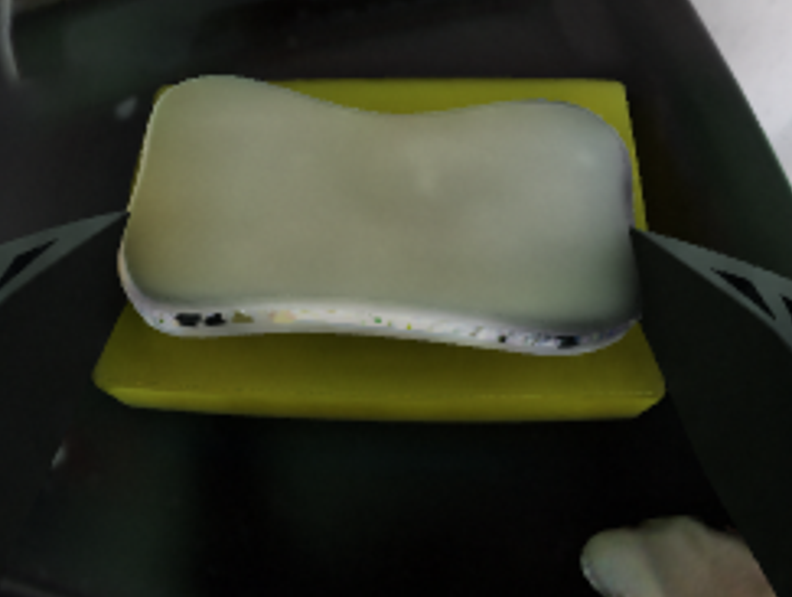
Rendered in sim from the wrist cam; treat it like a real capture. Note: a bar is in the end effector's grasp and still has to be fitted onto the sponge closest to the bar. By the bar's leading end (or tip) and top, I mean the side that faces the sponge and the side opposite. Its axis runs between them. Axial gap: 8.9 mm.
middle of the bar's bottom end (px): (389, 230)
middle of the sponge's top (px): (375, 219)
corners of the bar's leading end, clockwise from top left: (181, 121), (599, 144), (630, 353), (135, 334)
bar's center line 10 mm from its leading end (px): (393, 199)
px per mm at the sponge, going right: 5.2
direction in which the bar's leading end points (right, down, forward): [-0.11, 0.50, 0.86]
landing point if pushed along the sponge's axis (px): (392, 250)
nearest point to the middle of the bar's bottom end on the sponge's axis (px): (372, 197)
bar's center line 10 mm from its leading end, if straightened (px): (386, 203)
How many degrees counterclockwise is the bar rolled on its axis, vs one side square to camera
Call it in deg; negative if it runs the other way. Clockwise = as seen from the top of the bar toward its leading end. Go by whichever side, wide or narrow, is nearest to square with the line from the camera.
+4
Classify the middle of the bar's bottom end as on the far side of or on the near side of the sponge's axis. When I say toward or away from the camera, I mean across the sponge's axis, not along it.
near side
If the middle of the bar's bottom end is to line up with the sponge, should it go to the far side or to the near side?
far side
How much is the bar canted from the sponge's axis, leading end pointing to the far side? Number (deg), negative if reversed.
-3
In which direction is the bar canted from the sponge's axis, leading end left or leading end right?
left
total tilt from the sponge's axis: 7 degrees
